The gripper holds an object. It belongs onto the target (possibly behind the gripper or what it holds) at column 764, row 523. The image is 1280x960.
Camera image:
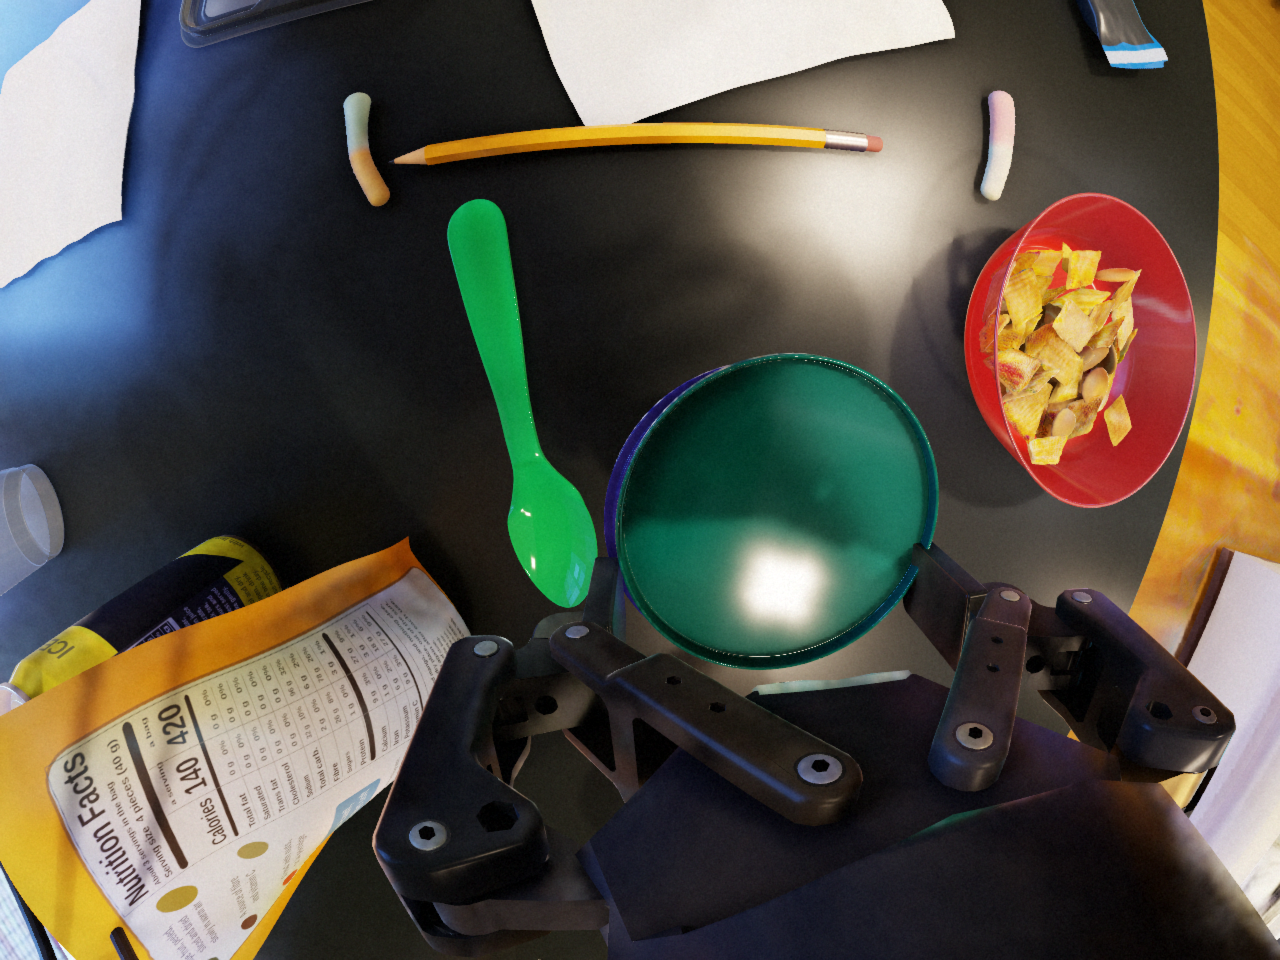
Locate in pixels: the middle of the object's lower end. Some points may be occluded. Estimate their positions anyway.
(782, 518)

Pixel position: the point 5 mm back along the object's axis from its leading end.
(786, 524)

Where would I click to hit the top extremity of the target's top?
(772, 361)

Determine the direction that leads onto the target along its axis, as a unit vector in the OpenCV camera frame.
[0.00, -0.26, 0.97]

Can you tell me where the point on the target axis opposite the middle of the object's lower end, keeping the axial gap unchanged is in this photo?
(767, 528)

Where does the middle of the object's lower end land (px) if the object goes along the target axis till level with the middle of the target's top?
(778, 513)

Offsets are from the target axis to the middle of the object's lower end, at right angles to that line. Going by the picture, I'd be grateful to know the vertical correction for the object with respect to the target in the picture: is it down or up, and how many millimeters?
Down, 3 mm

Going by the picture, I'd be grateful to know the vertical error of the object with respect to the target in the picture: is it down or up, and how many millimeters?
Up, 3 mm

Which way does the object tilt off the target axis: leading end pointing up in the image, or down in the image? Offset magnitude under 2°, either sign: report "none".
none

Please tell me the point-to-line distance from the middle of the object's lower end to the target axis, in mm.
5 mm
